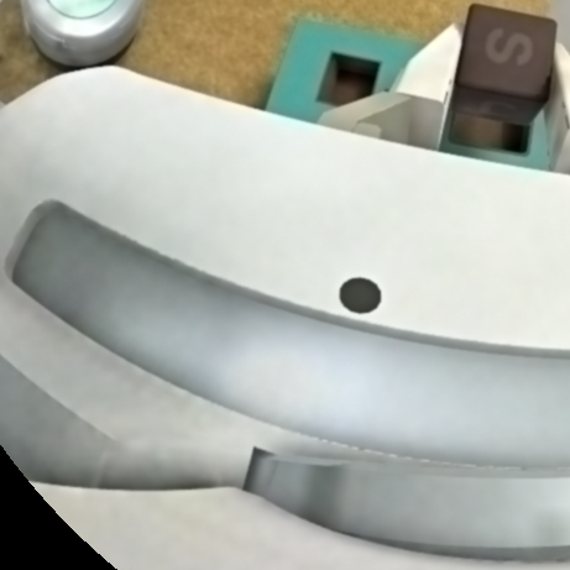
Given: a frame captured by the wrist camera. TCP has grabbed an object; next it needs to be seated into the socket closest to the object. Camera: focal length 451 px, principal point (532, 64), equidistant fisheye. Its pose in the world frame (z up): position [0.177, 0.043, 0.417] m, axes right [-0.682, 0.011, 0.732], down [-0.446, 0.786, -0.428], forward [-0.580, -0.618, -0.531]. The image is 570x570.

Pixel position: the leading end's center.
(495, 83)
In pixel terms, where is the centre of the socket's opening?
(494, 111)
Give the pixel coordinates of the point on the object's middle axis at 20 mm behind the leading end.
(503, 63)
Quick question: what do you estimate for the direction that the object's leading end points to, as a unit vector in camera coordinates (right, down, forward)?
[-0.21, 0.39, 0.89]
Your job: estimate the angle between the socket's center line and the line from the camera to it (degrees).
20
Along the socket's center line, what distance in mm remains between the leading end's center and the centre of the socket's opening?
26.6 mm
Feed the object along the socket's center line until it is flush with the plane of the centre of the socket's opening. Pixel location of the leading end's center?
(487, 104)
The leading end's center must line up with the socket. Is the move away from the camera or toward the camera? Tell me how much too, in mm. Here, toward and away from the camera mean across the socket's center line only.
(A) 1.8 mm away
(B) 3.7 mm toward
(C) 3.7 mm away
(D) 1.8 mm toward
D
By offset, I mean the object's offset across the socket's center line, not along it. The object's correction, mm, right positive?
4.0 mm
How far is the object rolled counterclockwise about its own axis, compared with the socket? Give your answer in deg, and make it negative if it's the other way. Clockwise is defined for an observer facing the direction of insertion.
0
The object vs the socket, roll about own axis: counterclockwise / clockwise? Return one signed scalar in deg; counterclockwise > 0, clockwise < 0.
0
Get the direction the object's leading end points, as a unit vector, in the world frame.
[-0.55, -0.24, -0.80]
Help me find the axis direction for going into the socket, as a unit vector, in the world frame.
[-0.55, -0.24, -0.80]
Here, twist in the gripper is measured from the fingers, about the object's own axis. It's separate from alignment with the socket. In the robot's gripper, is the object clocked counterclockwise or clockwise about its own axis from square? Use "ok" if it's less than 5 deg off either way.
ok
